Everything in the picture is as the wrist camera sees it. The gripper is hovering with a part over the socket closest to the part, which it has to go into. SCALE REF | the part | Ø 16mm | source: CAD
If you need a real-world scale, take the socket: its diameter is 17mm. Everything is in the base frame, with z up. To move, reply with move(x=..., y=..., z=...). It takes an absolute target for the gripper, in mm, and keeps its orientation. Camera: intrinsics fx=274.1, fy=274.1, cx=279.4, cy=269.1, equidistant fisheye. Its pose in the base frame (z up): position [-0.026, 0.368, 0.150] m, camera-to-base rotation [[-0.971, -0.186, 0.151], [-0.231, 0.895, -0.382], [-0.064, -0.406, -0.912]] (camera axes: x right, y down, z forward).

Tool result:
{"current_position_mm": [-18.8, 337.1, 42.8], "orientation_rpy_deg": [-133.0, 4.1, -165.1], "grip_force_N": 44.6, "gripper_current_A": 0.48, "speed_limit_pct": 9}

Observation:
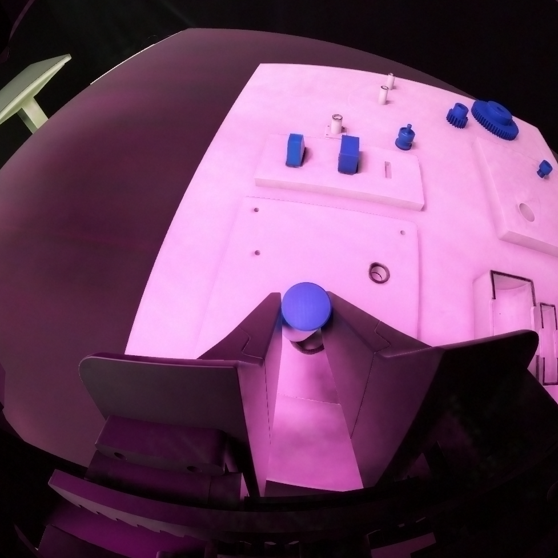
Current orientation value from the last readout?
[-133.0, 4.1, -165.1]
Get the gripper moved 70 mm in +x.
move(x=51.2, y=337.1, z=42.8)
